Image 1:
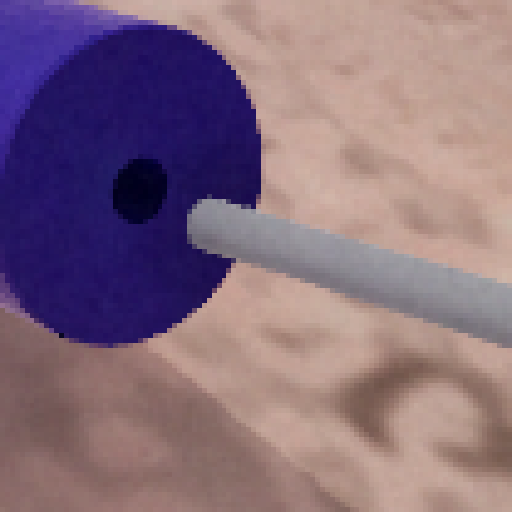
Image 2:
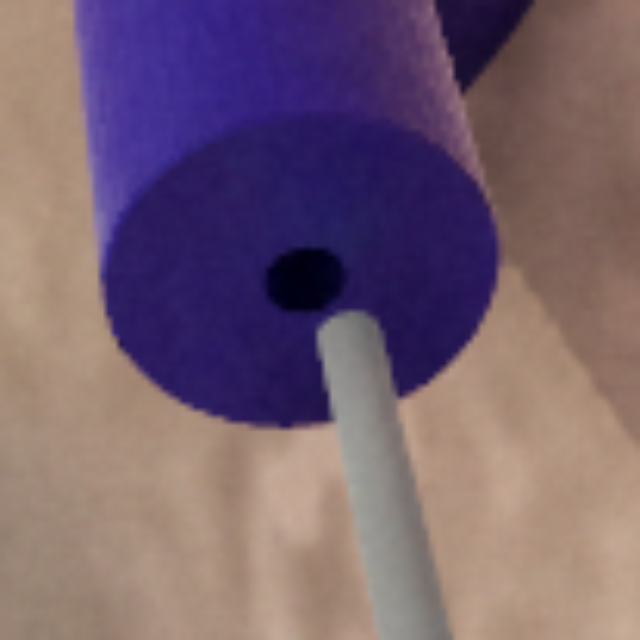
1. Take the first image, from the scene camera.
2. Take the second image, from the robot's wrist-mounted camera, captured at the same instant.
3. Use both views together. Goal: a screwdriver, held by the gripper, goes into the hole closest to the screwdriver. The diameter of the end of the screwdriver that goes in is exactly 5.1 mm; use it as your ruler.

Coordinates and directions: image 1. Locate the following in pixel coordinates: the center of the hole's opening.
(140, 190)
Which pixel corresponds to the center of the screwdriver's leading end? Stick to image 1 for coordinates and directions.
(207, 223)
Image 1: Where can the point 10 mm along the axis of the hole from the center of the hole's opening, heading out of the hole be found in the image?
(203, 214)
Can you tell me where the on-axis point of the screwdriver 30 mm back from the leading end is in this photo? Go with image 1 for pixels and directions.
(436, 293)
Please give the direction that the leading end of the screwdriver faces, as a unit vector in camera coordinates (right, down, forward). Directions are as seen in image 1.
[-0.76, -0.23, 0.60]
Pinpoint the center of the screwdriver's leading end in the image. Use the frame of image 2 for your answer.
(350, 337)
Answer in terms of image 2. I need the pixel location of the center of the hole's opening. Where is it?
(305, 280)
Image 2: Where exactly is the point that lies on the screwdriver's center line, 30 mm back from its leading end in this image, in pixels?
(404, 585)
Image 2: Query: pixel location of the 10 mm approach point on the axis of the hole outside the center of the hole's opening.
(320, 357)
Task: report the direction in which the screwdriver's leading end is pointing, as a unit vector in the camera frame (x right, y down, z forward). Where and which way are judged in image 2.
[-0.20, -0.63, 0.75]
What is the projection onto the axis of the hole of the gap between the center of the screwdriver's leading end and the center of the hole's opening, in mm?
8 mm
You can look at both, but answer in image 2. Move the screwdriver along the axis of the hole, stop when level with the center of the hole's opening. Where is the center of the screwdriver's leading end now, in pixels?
(337, 275)
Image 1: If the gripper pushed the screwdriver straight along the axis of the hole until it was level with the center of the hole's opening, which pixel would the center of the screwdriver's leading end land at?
(156, 204)
